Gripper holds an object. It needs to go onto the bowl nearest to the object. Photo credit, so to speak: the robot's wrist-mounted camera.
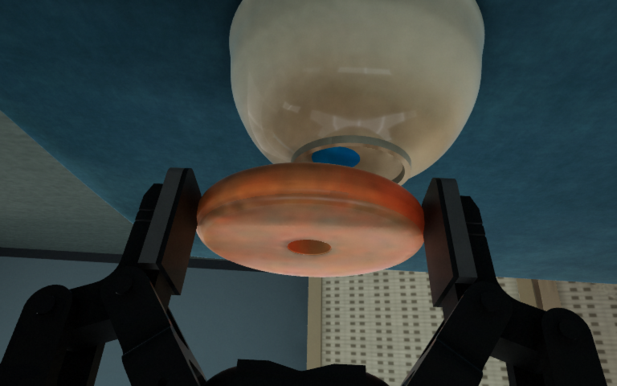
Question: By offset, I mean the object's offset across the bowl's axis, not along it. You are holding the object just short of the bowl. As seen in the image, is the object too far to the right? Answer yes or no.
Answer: No
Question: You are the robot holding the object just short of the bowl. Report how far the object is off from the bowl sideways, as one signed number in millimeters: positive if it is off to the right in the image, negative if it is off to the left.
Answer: -15 mm
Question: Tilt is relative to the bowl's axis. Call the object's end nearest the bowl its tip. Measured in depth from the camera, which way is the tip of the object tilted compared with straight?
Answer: Away from the camera
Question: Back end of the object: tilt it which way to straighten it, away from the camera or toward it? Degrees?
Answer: Away from the camera, 4°
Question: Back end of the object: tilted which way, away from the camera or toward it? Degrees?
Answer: Toward the camera, 4°
